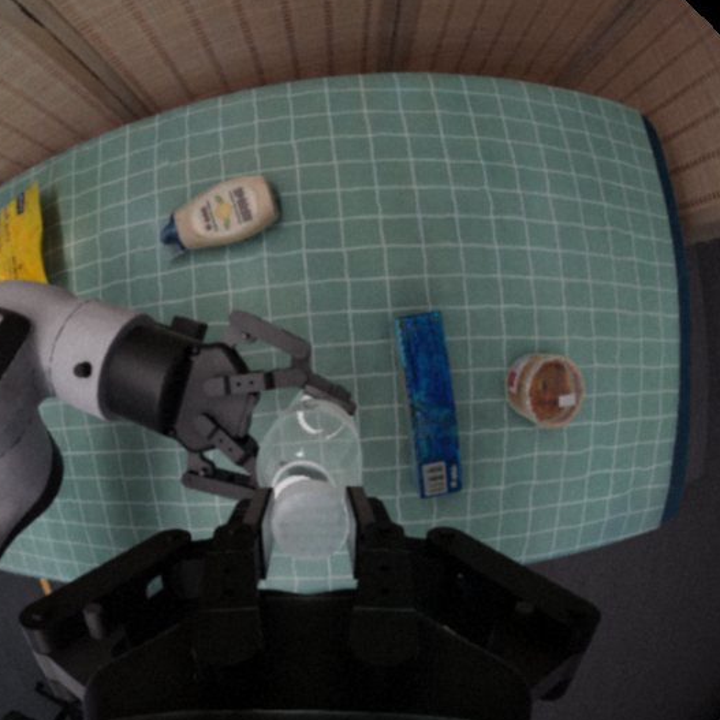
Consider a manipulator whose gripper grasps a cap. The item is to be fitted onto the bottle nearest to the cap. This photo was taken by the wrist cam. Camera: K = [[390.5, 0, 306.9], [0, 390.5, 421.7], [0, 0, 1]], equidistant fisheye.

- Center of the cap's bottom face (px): [309, 513]
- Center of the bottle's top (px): [300, 503]
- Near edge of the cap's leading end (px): [317, 479]
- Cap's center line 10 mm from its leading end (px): [309, 524]
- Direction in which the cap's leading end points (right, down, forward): [0.00, -0.19, 0.98]
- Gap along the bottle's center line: 11 mm
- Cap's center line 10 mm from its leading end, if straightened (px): [307, 524]
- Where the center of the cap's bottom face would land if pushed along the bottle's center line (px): [311, 502]

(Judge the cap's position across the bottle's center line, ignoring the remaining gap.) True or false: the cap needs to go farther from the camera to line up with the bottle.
True

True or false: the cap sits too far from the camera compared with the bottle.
False

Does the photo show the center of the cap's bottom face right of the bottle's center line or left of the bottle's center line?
Right

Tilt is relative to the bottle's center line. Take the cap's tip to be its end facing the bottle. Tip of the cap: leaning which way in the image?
Left

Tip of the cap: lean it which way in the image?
Right
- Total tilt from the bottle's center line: 5°
